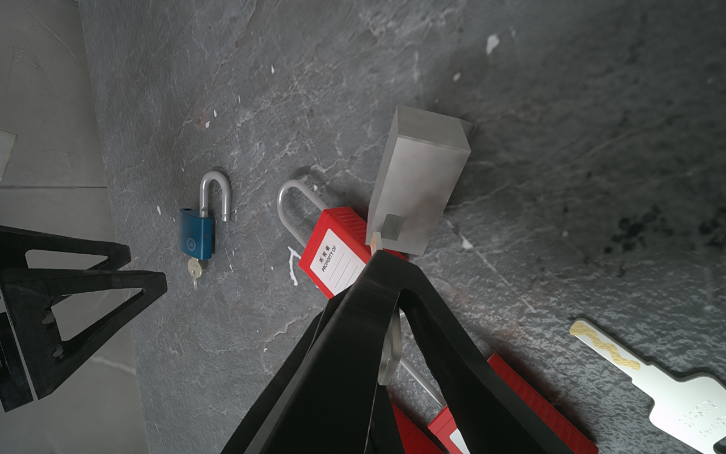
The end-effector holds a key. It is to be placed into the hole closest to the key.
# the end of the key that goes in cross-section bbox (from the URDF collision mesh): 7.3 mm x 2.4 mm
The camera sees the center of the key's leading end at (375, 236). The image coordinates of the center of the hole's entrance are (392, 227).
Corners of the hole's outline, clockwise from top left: (386, 213), (405, 217), (396, 241), (379, 237)
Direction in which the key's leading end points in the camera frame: [-0.04, -0.63, 0.78]
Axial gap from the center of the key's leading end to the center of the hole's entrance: 2.8 mm
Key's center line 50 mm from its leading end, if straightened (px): (367, 365)
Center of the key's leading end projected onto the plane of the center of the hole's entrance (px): (375, 231)

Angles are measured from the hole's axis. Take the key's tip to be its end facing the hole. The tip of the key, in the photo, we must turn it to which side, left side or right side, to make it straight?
right

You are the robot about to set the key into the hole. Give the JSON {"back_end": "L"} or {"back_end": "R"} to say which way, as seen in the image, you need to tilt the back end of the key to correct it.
{"back_end": "L"}

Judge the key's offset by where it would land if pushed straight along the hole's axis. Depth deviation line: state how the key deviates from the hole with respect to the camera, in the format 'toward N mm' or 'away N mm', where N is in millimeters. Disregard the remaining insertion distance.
away 2.3 mm

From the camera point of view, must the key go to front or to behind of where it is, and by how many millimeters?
To front, 2.3 mm

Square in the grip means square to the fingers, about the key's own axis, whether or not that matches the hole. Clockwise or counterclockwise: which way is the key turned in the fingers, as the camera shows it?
counterclockwise

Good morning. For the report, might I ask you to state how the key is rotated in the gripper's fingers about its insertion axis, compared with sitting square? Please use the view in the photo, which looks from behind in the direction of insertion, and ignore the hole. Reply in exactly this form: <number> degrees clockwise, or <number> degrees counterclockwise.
19 degrees counterclockwise
